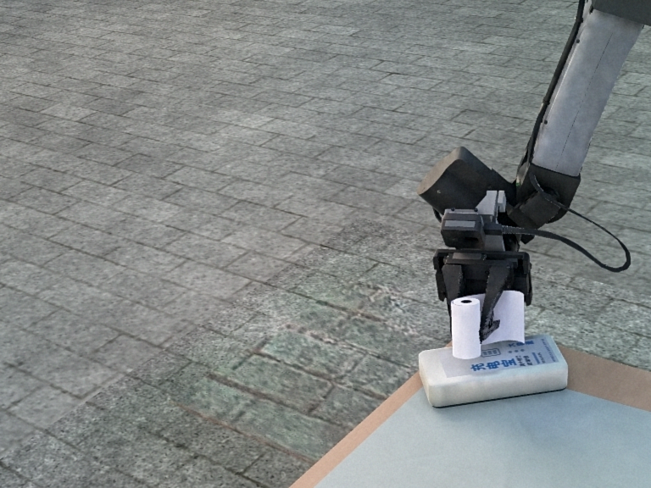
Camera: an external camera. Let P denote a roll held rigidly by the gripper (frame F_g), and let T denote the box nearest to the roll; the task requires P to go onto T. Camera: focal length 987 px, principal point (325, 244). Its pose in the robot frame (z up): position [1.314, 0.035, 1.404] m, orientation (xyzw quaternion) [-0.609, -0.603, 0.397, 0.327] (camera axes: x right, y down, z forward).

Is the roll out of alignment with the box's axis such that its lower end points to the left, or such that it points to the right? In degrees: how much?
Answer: 0 degrees

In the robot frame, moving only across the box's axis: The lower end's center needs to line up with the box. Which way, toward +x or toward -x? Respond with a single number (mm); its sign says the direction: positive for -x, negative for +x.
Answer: 1.7

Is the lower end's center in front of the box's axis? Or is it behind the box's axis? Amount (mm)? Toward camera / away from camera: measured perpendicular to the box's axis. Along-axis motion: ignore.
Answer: in front, 2.2 mm

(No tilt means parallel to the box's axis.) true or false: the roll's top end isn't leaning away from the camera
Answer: false

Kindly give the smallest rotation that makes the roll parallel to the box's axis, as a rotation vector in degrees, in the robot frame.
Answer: [1, 14, 0]

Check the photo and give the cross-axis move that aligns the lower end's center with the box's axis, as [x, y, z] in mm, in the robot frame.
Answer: [-1.7, 5.4, 0.0]

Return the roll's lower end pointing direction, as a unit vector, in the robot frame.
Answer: [0.24, -0.02, -0.97]

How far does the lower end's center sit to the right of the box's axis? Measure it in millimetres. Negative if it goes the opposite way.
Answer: -5.3
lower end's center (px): (486, 348)
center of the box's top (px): (491, 358)
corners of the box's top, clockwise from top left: (418, 350), (549, 332), (568, 366), (430, 386)
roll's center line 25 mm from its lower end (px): (485, 325)
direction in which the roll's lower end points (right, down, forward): [0.06, 0.97, 0.24]
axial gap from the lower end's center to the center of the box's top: 13.7 mm
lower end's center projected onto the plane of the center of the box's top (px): (486, 359)
